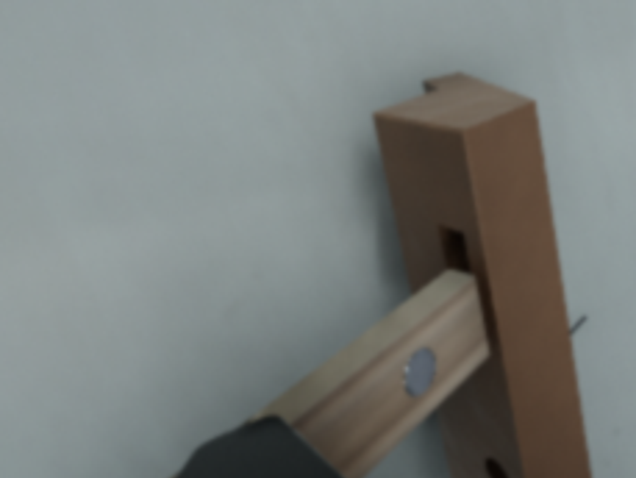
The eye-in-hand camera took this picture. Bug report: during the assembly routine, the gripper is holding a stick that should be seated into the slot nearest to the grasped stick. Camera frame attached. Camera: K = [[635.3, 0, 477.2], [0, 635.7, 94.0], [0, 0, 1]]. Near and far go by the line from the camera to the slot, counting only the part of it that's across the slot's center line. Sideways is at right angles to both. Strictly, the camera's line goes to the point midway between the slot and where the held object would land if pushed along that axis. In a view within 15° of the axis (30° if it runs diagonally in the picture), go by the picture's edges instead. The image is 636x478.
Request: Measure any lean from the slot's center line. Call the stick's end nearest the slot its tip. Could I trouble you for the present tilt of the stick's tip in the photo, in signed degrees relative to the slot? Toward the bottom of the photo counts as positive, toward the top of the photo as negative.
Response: -6.0°
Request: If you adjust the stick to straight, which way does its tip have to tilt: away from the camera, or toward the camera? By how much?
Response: Toward the camera, 9.1 degrees
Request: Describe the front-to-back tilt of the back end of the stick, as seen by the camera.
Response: Leaning toward the camera
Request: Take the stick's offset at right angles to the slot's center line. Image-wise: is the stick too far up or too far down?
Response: Too far down
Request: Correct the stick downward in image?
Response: No
